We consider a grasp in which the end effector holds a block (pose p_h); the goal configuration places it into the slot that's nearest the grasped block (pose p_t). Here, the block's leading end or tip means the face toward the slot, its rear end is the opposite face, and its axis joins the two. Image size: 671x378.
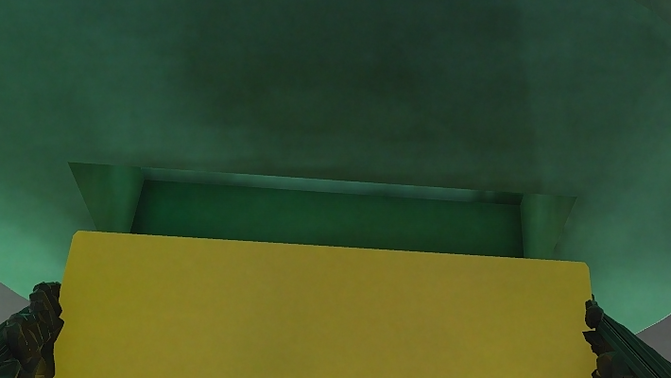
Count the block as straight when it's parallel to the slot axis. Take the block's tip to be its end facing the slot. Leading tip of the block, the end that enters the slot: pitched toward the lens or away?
Toward the lens
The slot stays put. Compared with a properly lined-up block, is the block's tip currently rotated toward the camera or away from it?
The tip is rotated 8° toward the camera.
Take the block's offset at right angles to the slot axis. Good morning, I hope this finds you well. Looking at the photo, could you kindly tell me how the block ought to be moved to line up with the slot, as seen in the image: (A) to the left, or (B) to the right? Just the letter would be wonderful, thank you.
A
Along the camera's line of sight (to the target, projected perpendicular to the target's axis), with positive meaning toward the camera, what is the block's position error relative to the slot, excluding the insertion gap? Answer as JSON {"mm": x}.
{"mm": -0.8}
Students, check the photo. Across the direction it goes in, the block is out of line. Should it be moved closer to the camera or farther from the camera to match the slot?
Closer
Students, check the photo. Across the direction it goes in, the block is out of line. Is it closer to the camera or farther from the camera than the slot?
Farther
